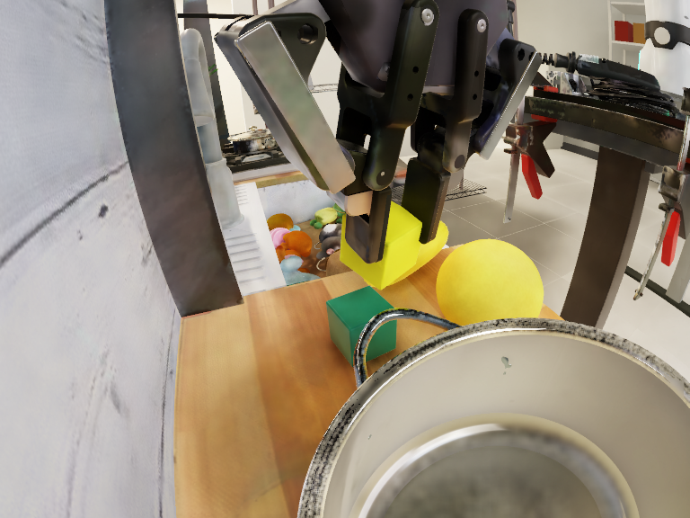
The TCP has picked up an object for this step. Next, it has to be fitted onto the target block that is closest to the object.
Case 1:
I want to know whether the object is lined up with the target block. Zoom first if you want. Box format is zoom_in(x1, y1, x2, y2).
zoom_in(320, 220, 480, 380)
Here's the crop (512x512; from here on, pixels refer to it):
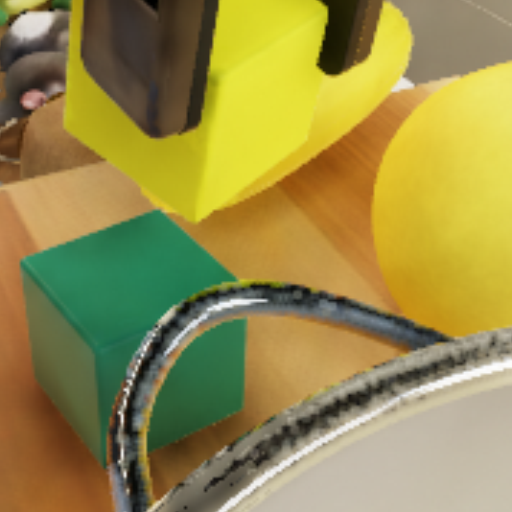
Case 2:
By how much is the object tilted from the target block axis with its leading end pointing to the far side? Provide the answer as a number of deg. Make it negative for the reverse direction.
12
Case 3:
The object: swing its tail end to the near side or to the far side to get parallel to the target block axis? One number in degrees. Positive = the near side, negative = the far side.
-12
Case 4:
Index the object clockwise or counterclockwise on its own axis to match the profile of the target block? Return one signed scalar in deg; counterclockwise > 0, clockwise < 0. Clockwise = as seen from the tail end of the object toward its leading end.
-16
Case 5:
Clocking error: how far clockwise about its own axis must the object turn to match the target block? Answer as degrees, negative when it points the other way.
16
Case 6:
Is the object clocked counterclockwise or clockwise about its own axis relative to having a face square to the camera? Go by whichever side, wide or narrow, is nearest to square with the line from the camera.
Clockwise
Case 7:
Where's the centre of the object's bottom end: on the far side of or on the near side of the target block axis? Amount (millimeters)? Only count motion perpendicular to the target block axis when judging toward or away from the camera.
7.6 mm to the far side
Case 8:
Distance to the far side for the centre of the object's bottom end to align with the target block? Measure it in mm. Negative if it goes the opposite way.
-7.6
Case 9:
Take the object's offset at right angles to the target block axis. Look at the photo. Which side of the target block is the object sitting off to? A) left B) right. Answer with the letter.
B
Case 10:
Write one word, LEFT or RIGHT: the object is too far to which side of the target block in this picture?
RIGHT
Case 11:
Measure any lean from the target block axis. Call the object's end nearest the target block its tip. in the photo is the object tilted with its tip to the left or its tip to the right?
left
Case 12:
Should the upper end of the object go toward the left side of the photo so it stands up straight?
Yes
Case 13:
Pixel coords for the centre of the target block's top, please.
[130, 271]
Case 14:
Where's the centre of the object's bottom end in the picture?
[186, 136]
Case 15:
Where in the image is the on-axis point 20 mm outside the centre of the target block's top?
[125, 172]
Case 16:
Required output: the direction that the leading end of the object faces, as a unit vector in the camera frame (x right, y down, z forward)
[-0.06, 0.75, 0.66]
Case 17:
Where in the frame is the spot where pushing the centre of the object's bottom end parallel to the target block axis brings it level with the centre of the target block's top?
[187, 243]
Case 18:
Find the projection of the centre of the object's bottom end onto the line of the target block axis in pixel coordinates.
[125, 163]
